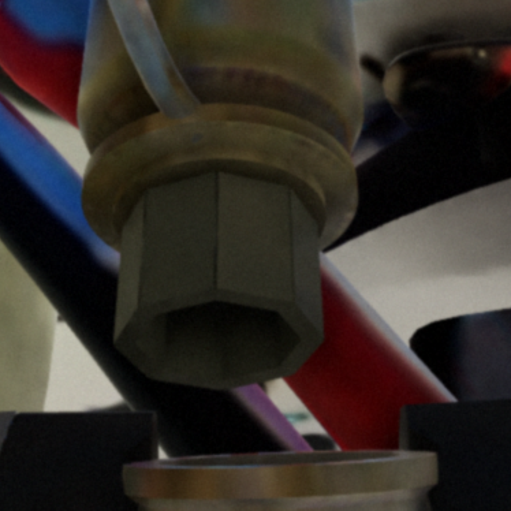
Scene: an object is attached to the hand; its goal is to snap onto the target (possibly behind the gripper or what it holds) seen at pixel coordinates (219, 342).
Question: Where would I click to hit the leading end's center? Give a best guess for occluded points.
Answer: [279, 458]

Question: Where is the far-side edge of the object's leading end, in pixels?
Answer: [275, 452]

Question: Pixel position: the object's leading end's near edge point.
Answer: [285, 466]

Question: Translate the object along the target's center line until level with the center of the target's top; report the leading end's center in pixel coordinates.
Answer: [276, 359]

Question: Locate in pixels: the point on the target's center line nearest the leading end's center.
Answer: [218, 442]

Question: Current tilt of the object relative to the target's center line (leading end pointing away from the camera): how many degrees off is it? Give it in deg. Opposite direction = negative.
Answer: -24

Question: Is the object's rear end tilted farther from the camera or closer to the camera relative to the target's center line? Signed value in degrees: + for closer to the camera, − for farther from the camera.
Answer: -24

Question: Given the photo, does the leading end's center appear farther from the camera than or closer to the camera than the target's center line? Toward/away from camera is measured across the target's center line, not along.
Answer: farther

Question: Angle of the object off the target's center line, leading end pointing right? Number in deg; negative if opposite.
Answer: -1
